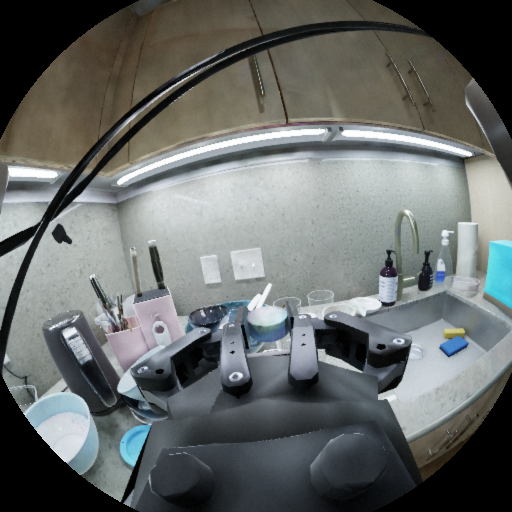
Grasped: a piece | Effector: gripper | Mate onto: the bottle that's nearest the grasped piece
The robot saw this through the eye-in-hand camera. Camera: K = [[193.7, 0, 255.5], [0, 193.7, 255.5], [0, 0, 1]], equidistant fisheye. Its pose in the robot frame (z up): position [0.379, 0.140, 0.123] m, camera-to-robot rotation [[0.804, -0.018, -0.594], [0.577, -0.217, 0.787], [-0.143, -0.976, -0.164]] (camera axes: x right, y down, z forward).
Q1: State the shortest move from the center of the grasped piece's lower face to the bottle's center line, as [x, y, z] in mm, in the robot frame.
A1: [8.6, -12.6, 0.0]
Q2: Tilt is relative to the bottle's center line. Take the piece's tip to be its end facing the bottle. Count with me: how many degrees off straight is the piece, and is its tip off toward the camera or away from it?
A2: 3 degrees, away from the camera.
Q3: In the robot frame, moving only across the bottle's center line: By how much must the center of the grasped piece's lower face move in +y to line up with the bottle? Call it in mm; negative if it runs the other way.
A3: -12.6
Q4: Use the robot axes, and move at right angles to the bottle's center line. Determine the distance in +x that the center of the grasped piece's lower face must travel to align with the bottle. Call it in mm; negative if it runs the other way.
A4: +8.6
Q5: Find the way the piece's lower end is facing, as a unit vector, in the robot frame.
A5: [-0.05, 0.03, -1.00]
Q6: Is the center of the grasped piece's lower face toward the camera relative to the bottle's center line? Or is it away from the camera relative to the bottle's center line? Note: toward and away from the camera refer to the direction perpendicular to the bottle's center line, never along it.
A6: Away
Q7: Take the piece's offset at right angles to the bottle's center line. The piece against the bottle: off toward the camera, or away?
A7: away
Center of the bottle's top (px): (272, 358)
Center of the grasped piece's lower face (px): (269, 330)
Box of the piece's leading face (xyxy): [249, 319, 289, 342]
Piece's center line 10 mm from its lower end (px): (268, 320)
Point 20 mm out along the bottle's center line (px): (269, 339)
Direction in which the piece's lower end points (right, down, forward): [0.13, 0.97, 0.22]
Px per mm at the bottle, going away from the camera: 0.8
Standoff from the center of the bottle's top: 19.2 mm
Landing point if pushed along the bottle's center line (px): (271, 348)
